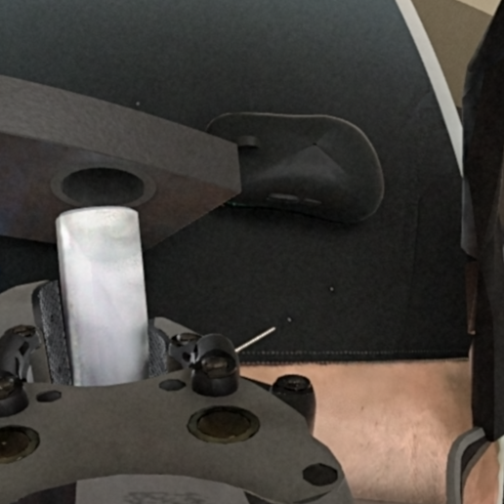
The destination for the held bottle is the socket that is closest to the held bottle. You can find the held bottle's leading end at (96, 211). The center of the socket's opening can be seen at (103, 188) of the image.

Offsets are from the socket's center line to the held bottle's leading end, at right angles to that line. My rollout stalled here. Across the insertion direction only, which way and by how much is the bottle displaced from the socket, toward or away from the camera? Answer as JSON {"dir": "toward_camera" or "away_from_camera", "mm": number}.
{"dir": "away_from_camera", "mm": 1.8}
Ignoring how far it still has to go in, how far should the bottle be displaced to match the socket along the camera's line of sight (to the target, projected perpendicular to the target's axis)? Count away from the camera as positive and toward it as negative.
-1.8 mm
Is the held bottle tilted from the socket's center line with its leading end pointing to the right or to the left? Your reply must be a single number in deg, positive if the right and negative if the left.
-7.0
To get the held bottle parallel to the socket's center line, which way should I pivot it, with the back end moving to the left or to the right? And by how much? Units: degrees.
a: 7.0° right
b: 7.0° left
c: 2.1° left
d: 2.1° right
b
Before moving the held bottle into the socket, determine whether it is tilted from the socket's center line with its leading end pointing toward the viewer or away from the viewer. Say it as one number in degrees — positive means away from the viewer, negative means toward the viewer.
-13.8
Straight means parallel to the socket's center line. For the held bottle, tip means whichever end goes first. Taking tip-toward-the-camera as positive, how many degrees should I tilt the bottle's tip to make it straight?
-13.8 degrees
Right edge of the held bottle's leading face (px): (133, 208)
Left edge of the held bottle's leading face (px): (58, 214)
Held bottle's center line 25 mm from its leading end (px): (101, 277)
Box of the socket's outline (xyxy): [60, 167, 145, 206]
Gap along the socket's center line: 8.7 mm
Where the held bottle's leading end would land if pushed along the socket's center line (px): (96, 190)
